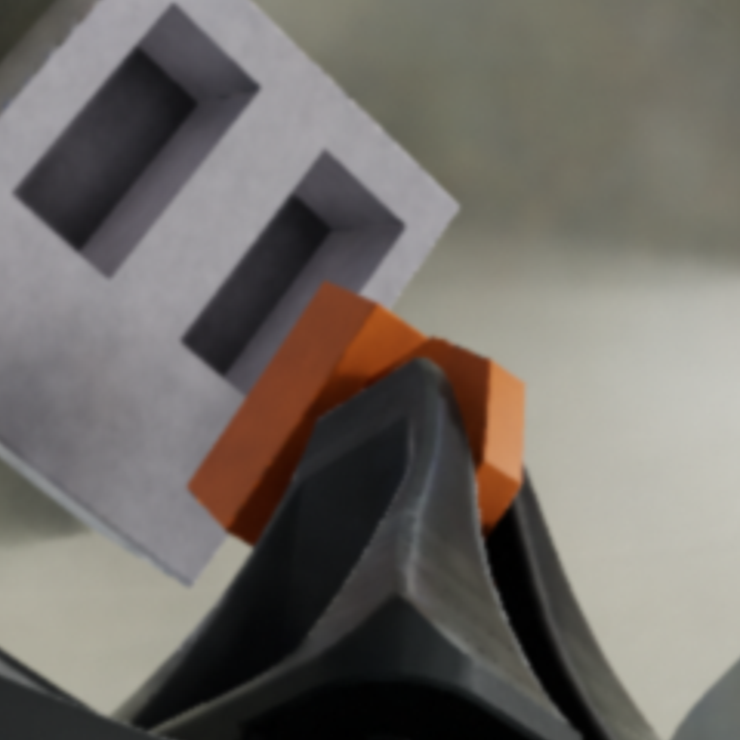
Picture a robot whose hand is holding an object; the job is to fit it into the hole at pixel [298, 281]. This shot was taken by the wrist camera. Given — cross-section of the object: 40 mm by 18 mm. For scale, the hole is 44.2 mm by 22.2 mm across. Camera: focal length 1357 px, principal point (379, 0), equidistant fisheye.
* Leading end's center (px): (298, 411)
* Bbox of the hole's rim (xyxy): [179, 147, 407, 417]
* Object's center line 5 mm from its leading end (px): (309, 419)
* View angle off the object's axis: 25.1 deg
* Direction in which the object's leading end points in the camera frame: [-0.40, 0.03, 0.92]
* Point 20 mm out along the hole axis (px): (351, 284)
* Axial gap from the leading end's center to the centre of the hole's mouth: 21 mm
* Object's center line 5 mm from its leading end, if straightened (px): (312, 414)
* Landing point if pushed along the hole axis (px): (243, 398)
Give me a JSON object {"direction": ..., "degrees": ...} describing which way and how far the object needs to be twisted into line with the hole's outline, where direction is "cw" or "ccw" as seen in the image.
{"direction": "cw", "degrees": 6.7}
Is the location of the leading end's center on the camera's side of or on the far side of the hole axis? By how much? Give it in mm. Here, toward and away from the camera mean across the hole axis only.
Camera's side, 7 mm
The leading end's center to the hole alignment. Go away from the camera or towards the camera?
Away
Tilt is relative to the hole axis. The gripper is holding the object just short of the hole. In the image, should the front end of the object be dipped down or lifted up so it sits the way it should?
down
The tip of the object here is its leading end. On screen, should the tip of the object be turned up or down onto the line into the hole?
down
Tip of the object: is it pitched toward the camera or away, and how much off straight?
Away, 4.8°
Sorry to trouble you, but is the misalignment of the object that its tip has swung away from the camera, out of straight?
Yes
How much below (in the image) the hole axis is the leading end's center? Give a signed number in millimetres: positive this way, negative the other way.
+22
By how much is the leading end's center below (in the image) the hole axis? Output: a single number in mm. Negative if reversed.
+22
